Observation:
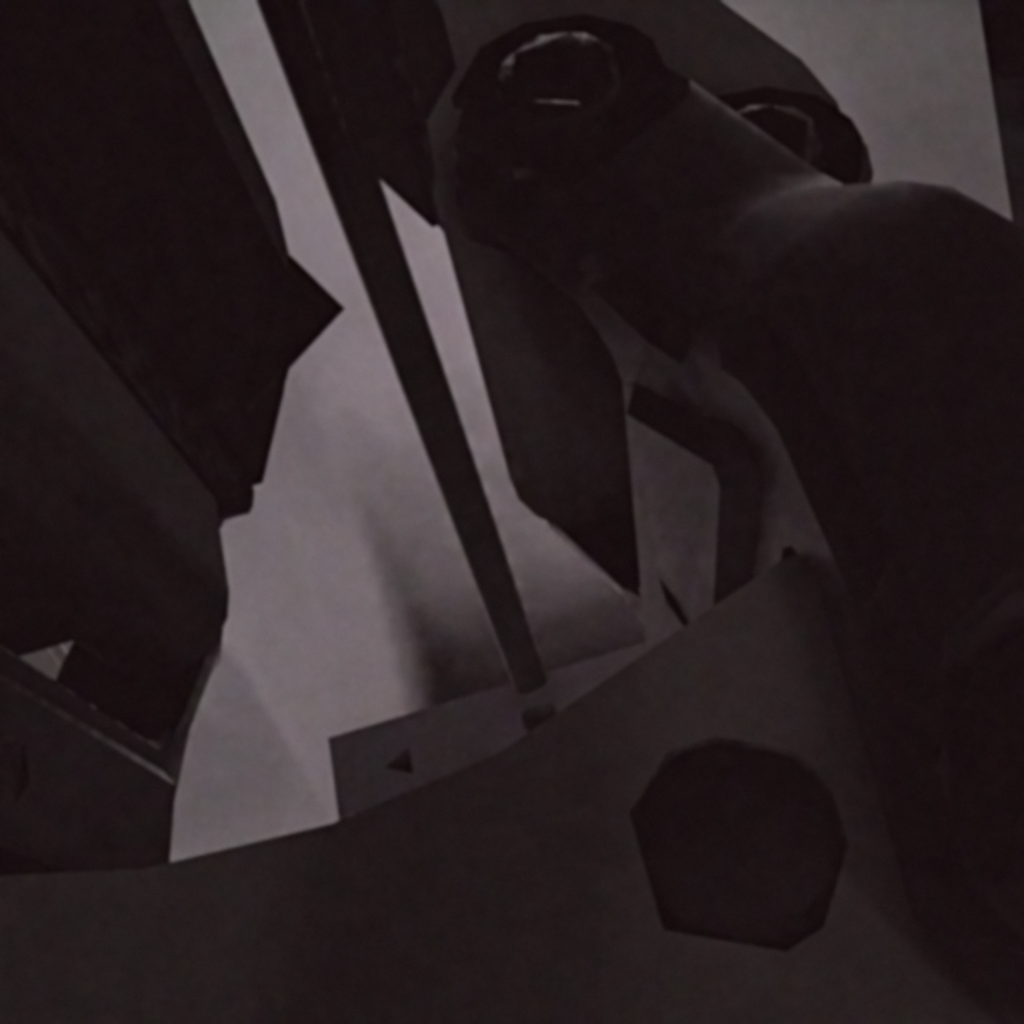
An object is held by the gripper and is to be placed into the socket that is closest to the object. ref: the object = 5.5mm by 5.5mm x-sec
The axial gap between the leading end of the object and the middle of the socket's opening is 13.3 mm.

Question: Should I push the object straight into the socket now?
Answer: Not yet. Turn the object 6° clockwise, as seen from its back end. Then push it straight in.
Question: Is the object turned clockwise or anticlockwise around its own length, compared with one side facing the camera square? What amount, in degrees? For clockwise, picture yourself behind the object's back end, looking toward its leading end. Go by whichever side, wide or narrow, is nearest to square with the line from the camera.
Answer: anticlockwise, 3°
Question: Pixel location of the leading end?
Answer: [529, 681]
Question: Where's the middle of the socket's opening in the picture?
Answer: [540, 720]
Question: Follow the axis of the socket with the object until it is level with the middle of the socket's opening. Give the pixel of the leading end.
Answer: [543, 720]
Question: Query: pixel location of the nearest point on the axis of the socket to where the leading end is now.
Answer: [527, 681]
